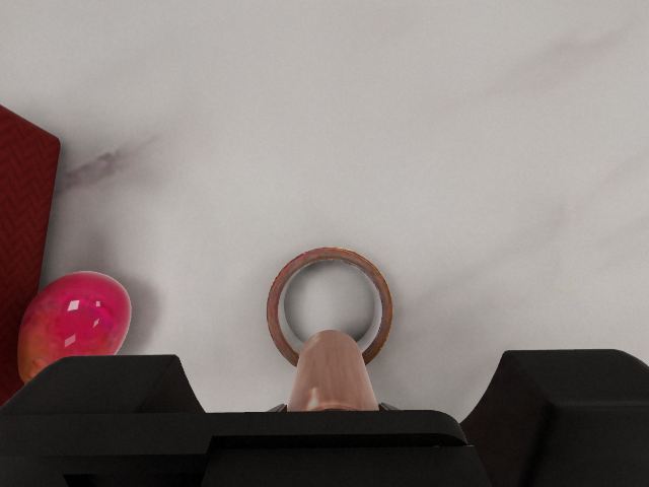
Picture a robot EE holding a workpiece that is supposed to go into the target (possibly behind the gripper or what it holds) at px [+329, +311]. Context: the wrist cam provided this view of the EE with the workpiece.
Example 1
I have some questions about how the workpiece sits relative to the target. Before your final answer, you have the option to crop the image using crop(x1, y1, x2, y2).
crop(130, 150, 460, 480)
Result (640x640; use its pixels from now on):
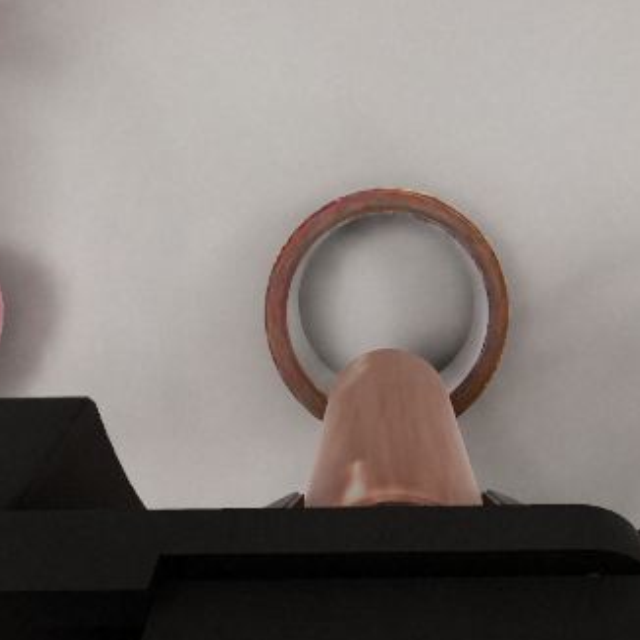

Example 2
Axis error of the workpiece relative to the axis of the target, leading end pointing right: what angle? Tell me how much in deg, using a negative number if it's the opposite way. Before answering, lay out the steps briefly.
Leading end at [389, 409]
50 mm back along its center line: [390, 478]
If it were straight, that would be at [393, 465]
The difference has a component of 3.0 px left
At about 3.69 px/mm, that's 3.0 / 3.69 = 0.8 mm
Its back end leans asin(0.8 / 50) = 1° that way, so its leading end points right
So: 1

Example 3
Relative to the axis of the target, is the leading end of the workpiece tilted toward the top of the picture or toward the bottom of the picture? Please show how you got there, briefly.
Leading end at [389, 409]
50 mm back along its center line: [390, 478]
If it were straight, that would be at [393, 465]
The difference has a component of 12.6 px toward the bottom of the picture
At about 3.81 px/mm, that's 12.6 / 3.81 = 3.3 mm
Its back end leans asin(3.3 / 50) = 4° that way, so its leading end points toward the top of the picture
So: up

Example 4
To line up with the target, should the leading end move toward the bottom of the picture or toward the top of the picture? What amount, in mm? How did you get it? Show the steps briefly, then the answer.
Leading end at [389, 409], target at [387, 314]
Gap along the axis ≈ 15.6 mm
Pushed straight in, it lands at [388, 396]
Its miss has a component of 82.6 px toward the bottom of the picture
Scale that way ≈ 2.69 px/mm
Offset = 82.6 / 2.69 = 30.7 mm
So: up, 30.7 mm

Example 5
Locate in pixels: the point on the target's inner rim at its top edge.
[386, 211]

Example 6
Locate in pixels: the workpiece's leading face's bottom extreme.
[389, 470]

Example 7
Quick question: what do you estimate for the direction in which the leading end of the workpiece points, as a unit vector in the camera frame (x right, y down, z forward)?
[0.01, 0.00, 1.00]

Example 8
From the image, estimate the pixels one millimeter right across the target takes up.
2.6
